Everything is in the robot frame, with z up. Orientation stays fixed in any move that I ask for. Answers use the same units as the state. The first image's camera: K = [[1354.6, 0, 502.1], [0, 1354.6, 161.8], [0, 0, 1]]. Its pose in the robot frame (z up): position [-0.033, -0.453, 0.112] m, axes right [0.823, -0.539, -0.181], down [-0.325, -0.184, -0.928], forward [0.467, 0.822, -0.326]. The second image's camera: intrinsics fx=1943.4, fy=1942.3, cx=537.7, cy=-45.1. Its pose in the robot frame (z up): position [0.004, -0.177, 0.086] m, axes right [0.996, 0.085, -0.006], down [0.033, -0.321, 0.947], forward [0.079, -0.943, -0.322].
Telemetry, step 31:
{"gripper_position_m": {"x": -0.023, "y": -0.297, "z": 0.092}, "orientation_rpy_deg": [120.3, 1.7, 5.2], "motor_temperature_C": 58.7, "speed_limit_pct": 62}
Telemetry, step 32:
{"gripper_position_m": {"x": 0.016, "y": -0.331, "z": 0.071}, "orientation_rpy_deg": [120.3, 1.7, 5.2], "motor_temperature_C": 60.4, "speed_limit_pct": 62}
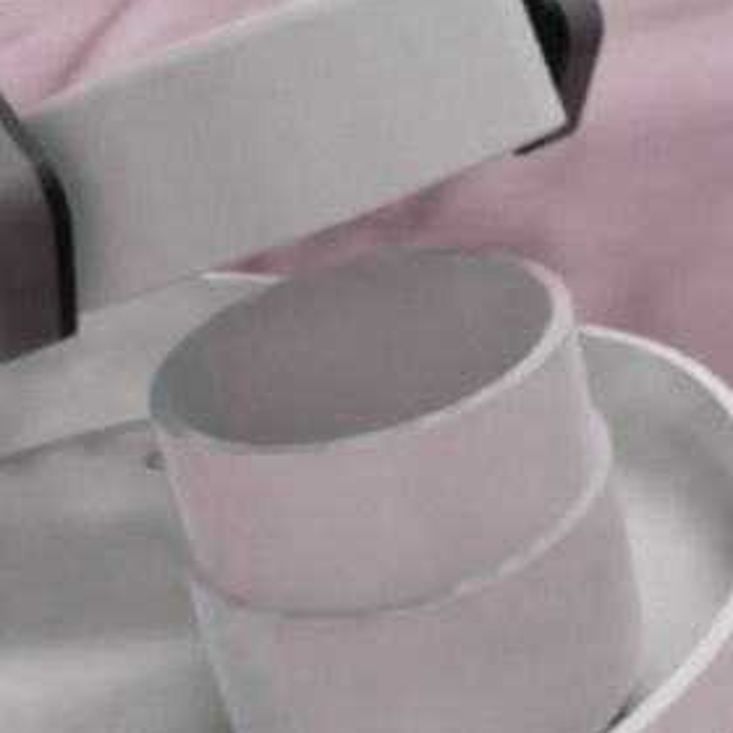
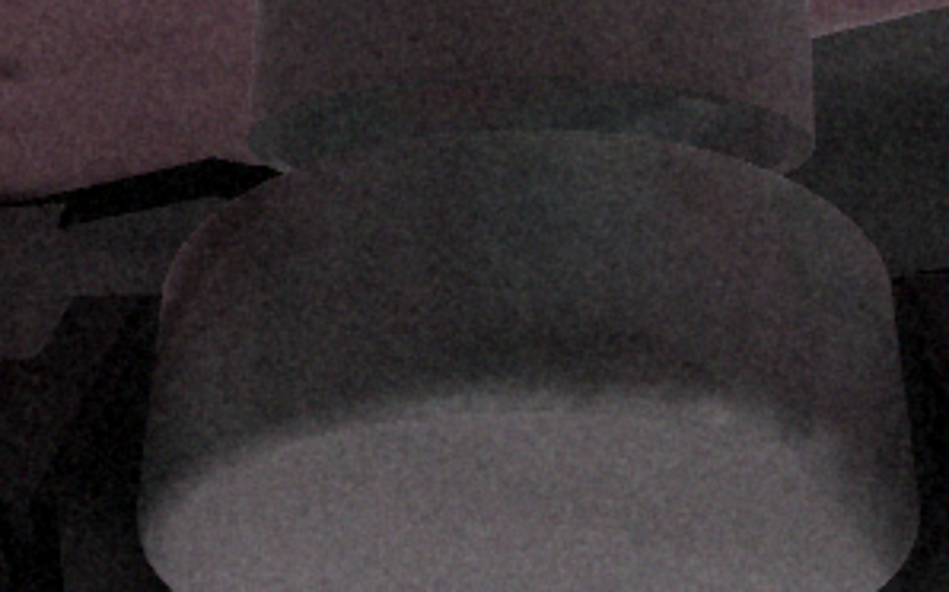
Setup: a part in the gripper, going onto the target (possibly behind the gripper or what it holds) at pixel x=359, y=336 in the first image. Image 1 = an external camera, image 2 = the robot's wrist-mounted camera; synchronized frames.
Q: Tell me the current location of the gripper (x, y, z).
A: {"x": 0.016, "y": -0.331, "z": 0.071}
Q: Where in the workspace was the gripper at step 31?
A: {"x": -0.023, "y": -0.297, "z": 0.092}
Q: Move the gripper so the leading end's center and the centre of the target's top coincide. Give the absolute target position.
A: {"x": 0.016, "y": -0.333, "z": 0.058}
